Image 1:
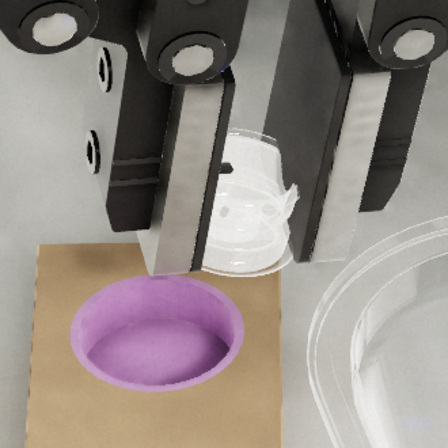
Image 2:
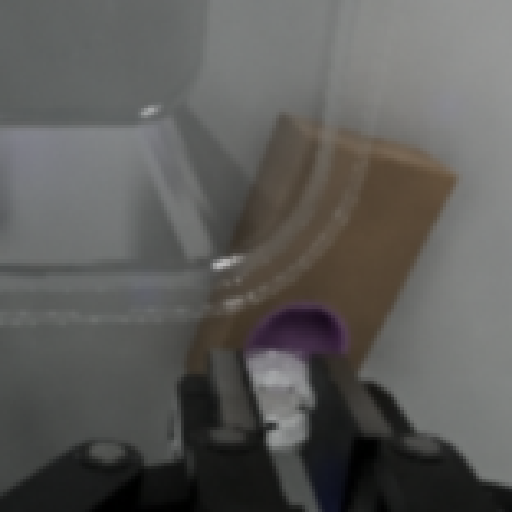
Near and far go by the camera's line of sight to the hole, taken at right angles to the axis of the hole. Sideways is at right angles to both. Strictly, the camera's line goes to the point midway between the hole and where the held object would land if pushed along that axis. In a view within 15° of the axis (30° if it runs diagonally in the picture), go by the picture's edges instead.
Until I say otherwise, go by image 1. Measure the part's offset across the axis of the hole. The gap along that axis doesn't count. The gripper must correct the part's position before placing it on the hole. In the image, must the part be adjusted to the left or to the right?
To the left

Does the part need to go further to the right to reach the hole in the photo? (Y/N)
N

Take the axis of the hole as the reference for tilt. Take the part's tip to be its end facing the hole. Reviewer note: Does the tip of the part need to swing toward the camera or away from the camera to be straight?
The tip needs to swing 6° away from the camera.

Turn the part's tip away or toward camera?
away

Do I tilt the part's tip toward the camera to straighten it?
No.

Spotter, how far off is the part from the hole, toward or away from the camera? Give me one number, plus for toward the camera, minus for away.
-0.7 mm

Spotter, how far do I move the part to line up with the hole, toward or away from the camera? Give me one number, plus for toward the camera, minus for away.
+0.7 mm

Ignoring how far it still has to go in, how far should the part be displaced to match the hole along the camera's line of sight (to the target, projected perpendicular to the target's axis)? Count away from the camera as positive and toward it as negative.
-0.7 mm

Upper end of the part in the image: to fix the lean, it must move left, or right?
left
